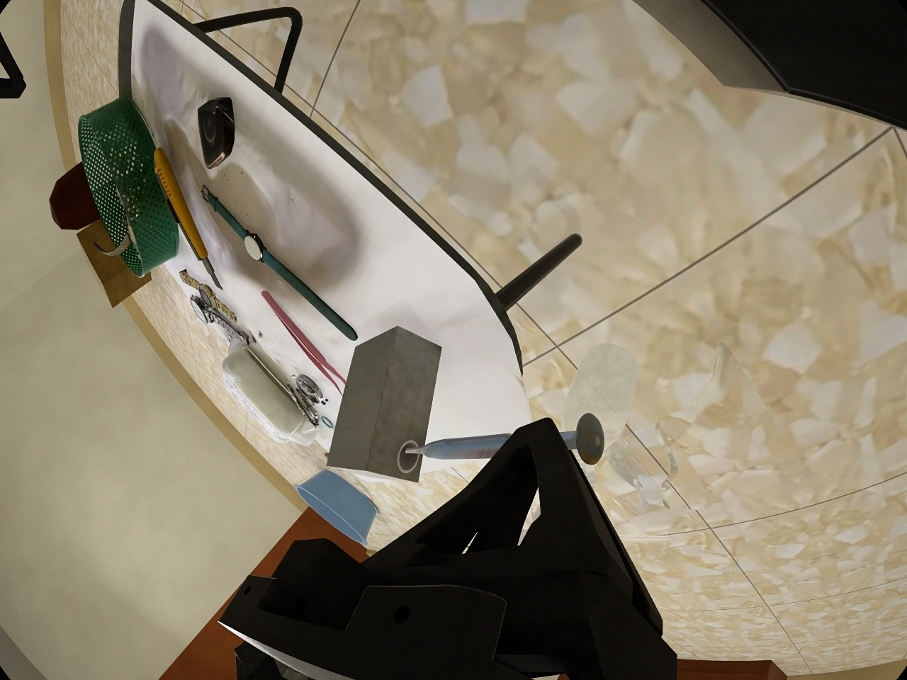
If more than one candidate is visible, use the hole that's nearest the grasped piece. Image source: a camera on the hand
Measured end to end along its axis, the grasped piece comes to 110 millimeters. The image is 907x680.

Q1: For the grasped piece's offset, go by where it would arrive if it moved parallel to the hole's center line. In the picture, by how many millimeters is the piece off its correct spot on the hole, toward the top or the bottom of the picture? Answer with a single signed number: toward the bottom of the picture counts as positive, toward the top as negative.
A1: -3.1 mm

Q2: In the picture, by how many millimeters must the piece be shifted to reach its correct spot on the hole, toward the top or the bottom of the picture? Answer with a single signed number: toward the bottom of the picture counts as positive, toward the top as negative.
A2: +3.1 mm

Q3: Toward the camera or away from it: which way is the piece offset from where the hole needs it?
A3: Toward
